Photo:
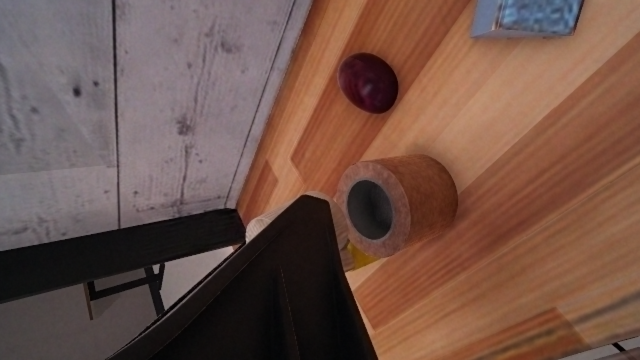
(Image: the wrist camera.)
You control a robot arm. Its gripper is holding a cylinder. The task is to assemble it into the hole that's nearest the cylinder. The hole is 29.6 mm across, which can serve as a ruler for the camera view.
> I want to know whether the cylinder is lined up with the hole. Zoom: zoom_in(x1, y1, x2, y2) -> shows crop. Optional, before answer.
zoom_in(280, 130, 440, 290)
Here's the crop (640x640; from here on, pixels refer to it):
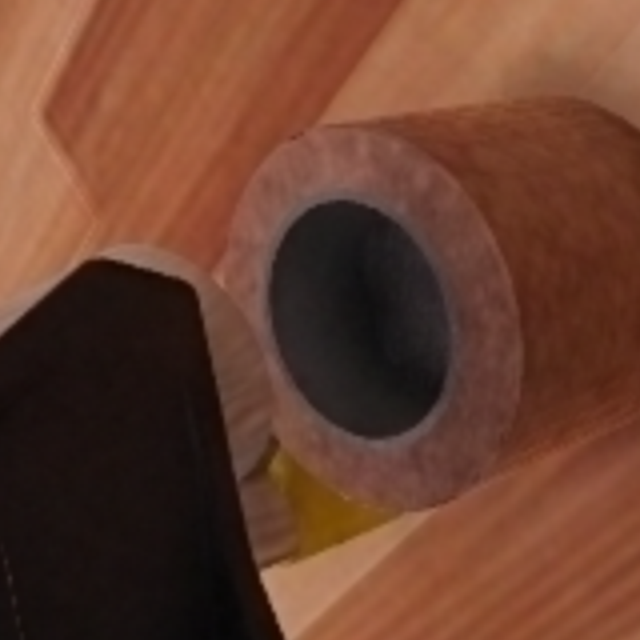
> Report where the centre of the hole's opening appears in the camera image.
(353, 319)
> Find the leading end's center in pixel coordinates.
(166, 366)
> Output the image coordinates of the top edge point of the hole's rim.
(318, 204)
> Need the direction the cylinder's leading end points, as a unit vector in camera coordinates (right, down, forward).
[0.62, -0.30, 0.72]
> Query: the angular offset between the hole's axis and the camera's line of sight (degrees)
45
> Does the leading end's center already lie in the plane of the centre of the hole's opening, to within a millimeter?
no
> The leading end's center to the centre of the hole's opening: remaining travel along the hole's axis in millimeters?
29.8 mm
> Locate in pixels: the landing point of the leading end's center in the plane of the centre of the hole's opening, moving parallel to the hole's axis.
(355, 313)
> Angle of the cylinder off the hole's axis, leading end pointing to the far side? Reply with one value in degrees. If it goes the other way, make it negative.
+8
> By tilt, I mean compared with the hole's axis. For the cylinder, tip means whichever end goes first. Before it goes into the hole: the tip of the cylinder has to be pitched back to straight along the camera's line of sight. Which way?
Toward the lens
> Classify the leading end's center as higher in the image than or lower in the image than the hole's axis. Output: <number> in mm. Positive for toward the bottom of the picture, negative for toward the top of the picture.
-0.7
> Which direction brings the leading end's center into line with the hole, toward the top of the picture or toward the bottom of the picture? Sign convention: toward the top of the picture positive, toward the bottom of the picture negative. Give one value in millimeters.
-0.7
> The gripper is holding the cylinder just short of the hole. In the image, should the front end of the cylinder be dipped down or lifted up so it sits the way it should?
down
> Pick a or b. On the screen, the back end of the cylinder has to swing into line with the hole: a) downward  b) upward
b
